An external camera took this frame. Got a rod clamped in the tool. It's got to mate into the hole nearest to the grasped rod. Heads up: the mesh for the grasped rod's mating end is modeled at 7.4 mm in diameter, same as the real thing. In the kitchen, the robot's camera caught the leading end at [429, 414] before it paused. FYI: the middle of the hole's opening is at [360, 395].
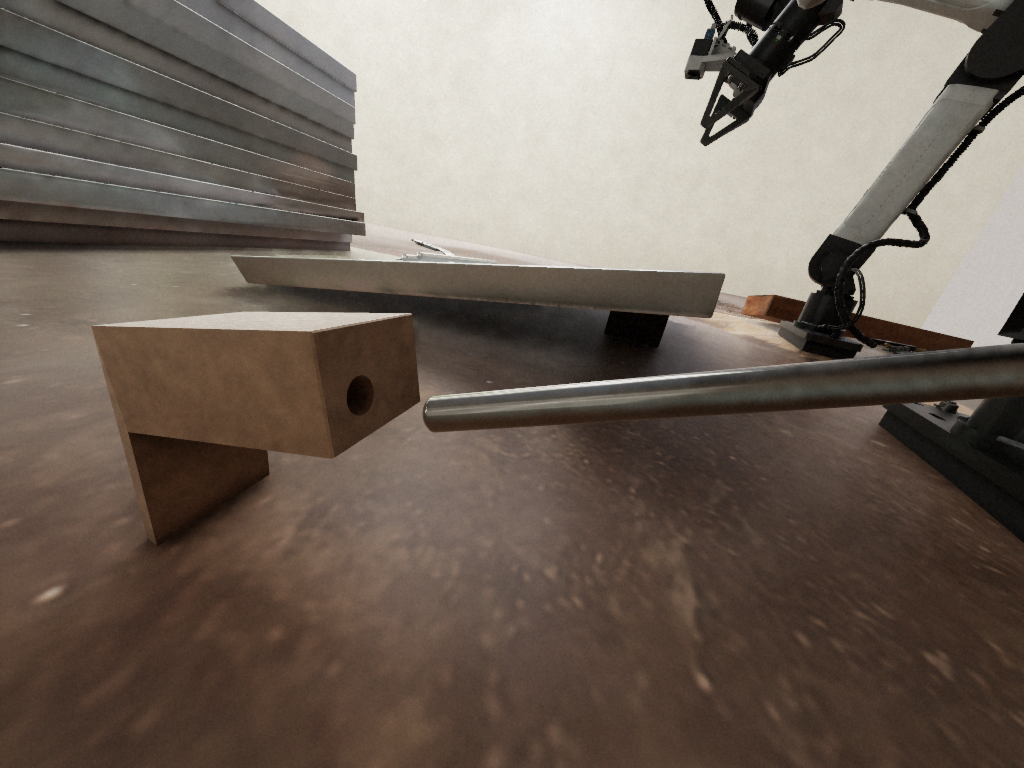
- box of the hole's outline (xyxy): [346, 375, 373, 416]
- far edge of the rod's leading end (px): [437, 414]
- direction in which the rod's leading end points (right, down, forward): [-0.96, 0.09, 0.25]
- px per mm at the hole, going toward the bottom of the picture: 4.7
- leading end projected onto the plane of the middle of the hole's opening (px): [359, 408]
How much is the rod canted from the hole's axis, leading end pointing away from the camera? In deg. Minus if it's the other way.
+1.3
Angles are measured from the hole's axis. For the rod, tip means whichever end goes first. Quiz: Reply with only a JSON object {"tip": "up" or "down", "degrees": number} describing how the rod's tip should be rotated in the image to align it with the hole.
{"tip": "up", "degrees": 8.5}
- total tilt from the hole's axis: 8.6°
